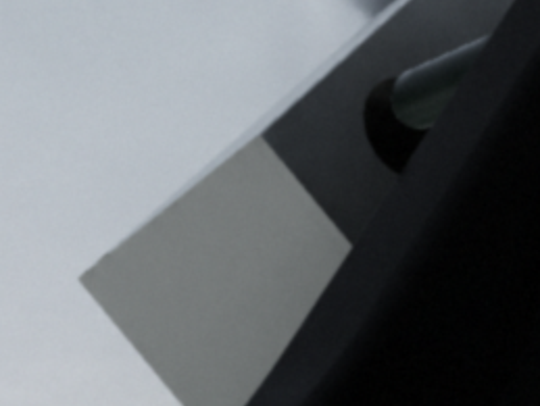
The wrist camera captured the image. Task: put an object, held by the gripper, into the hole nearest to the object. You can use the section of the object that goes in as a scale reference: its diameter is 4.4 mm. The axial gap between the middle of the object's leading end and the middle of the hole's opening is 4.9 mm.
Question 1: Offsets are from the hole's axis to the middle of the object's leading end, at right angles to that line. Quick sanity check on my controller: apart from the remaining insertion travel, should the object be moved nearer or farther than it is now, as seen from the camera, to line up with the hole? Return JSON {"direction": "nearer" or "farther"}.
{"direction": "farther"}

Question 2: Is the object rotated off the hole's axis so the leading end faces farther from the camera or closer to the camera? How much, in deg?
12 degrees farther

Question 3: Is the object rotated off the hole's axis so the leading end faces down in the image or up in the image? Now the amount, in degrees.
9 degrees up

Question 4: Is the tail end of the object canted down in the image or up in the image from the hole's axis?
Down
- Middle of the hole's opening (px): (408, 127)
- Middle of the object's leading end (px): (410, 101)
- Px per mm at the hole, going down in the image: 12.8
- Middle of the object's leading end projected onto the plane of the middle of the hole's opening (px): (371, 130)
